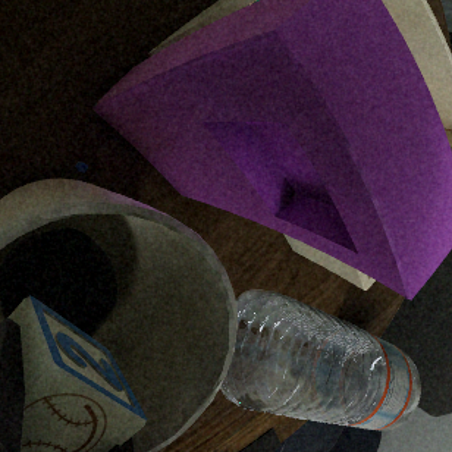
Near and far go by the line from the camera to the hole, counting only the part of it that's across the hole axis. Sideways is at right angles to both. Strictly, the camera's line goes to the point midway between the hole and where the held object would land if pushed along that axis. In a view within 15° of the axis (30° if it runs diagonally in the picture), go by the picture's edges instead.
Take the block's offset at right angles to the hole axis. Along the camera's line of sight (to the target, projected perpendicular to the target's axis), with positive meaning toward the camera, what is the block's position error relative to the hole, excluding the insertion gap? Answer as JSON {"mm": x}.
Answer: {"mm": 6.8}
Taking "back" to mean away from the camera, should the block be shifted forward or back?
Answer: back
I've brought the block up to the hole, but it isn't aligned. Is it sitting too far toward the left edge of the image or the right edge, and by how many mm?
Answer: The left edge, 3.0 mm
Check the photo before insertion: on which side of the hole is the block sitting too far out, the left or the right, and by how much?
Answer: The left, 3.0 mm
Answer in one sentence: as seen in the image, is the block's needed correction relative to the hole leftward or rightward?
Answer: Its needed correction is rightward.
